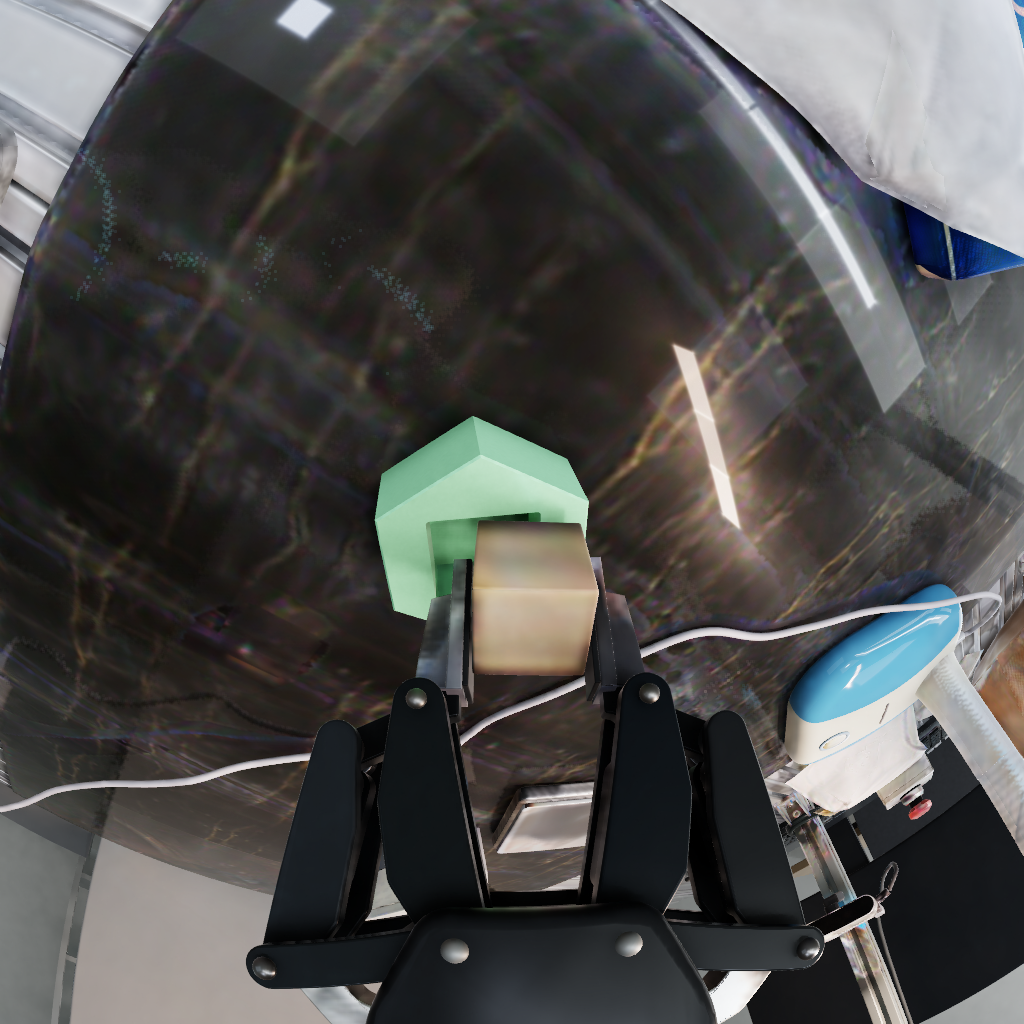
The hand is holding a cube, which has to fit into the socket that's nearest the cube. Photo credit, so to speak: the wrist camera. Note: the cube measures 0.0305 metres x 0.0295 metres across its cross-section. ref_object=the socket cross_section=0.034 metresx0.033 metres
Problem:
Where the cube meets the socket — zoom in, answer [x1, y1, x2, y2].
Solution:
[400, 440, 720, 760]
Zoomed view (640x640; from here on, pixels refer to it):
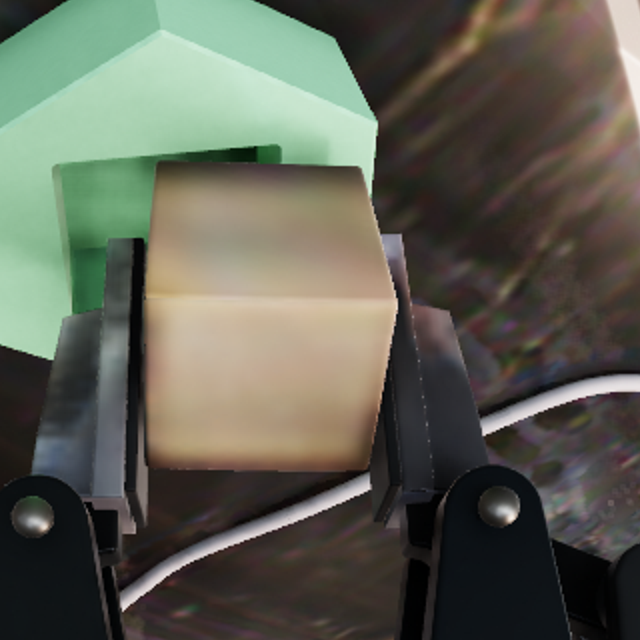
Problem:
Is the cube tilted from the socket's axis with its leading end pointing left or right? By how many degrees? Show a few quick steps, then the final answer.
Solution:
Leading end at (254,244)
30 mm back along its center line: (262,373)
If it were straight, that would be at (292,387)
The difference has a component of 26.0 px left
At about 7.69 px/mm, that's 26.0 / 7.69 = 3.4 mm
Its rear end leans asin(3.4 / 30) = 7° that way, so its leading end points right
So: right, 7°
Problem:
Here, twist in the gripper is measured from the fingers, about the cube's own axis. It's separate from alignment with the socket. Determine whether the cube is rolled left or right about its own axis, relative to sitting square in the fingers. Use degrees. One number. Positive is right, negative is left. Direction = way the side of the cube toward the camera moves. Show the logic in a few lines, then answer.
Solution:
Across its leading end, its midline runs from (154,241) to (352,246)
Square in the fingers, that would run from (154,246) to (352,242)
So it's rolled about 3° right
So: 3
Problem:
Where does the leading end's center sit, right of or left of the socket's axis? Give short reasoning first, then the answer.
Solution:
Leading end at (254,244), socket at (171,241)
Gap along the axis ≈ 3.3 mm
Pushed straight in, it lands at (250,231)
Its miss has a component of 79.7 px right
Scale that way ≈ 6.43 px/mm
Offset = 79.7 / 6.43 = 12.4 mm
So: right
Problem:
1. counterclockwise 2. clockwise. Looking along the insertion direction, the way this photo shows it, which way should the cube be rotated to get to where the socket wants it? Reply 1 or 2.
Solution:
1
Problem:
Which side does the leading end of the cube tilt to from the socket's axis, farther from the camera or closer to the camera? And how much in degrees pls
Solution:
farther, 7°
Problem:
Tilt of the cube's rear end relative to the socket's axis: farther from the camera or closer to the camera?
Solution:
closer
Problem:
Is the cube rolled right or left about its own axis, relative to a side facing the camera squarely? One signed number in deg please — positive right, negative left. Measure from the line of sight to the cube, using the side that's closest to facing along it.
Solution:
7
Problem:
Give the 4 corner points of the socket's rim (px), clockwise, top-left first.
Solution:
(50,164), (281,143), (276,307), (73,328)
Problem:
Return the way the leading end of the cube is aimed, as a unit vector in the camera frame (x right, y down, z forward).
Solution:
[-0.01, -0.47, 0.88]
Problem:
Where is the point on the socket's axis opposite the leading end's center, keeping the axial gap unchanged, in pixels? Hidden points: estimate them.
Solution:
(173,255)
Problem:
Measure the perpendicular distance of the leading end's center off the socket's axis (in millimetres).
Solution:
12.5 mm
